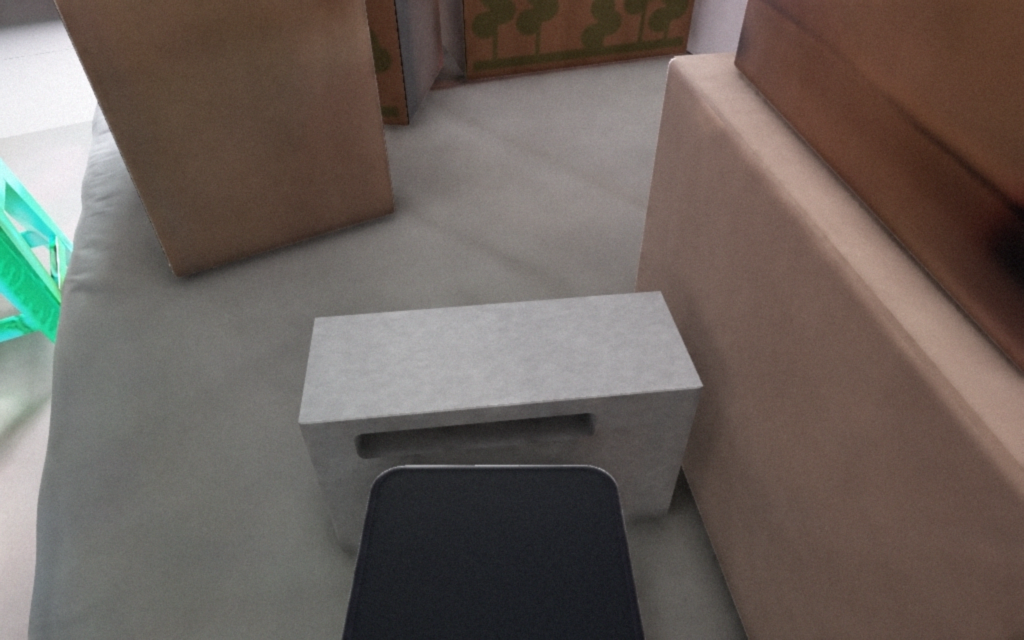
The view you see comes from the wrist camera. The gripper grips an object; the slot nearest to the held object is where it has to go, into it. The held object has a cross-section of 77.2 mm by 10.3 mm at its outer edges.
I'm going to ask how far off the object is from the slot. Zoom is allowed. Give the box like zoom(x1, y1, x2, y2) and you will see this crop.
zoom(220, 170, 690, 640)
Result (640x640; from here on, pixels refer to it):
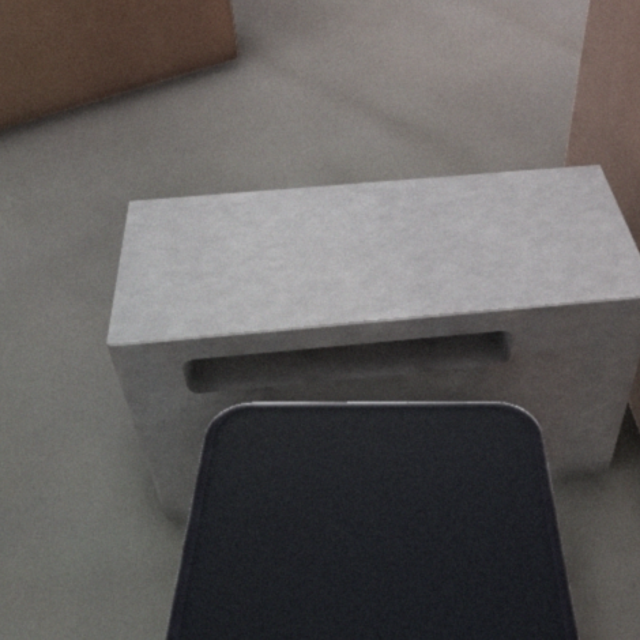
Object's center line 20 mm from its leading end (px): x=373, y=483
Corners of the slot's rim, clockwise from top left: x=180, y=360, x=514, y=329, x=509, y=363, x=188, y=394

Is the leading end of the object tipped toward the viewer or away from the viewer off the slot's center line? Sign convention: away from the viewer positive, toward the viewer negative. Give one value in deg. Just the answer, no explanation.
4.7

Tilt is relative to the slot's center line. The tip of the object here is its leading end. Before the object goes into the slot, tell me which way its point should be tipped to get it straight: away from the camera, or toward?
Toward
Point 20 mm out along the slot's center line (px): x=357, y=431
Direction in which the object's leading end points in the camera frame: [-0.02, -0.61, 0.80]

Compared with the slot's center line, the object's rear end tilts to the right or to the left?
Left

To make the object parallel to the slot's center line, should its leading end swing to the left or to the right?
Left
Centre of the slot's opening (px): x=350, y=362

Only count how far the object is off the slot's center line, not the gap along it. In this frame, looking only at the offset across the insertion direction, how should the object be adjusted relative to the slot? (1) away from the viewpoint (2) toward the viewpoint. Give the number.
2

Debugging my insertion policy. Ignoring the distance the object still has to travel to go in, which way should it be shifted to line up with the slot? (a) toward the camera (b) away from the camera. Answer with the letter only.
a

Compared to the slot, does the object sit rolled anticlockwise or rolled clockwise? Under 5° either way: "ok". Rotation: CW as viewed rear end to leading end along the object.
ok

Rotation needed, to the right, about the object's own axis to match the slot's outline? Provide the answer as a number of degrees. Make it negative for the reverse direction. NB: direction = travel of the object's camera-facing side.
-1.2
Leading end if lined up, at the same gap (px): x=354, y=403
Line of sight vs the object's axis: 50.3°
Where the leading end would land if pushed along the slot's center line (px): x=369, y=370
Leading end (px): x=374, y=412

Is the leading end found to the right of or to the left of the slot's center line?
Right

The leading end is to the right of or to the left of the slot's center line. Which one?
Right
